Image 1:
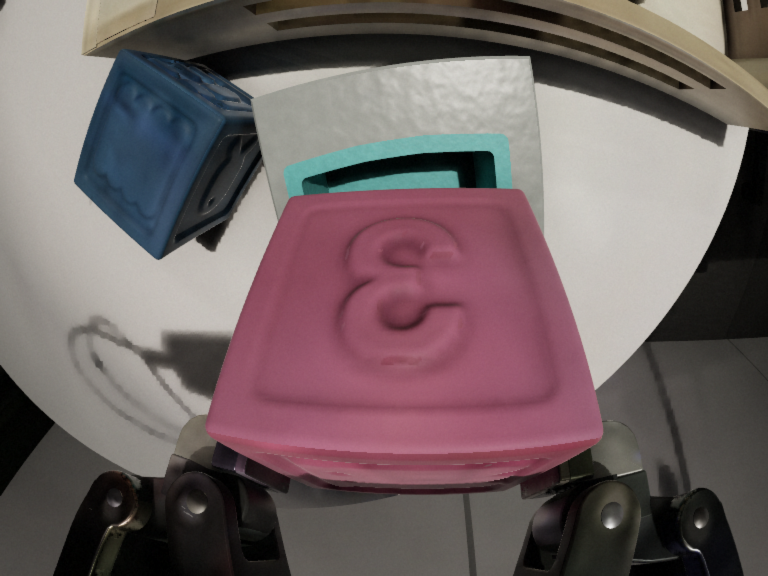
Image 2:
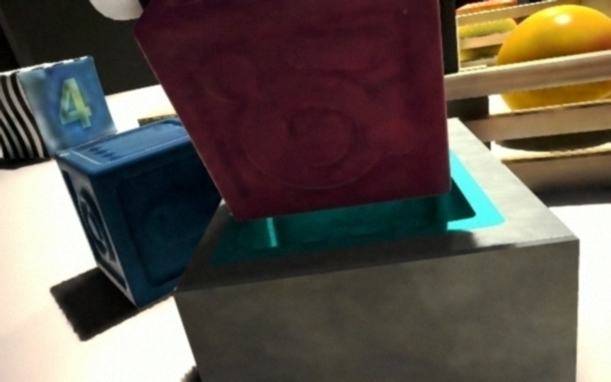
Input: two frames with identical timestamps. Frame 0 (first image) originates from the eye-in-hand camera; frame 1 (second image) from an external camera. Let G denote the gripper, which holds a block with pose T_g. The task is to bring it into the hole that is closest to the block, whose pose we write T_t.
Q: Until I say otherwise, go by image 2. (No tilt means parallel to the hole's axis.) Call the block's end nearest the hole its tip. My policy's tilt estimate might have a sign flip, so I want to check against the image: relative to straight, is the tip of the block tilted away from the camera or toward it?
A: The tip is tilted away from the camera.

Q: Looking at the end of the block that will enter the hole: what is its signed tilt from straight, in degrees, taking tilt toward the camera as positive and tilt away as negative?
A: -23°

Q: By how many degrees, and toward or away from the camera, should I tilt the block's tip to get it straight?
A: 23 degrees, toward the camera.

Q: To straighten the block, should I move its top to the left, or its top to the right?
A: Top to the right

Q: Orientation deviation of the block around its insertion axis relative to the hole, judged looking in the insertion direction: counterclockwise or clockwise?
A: clockwise

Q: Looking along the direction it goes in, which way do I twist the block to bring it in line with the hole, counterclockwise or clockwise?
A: Twist it 6° counterclockwise.
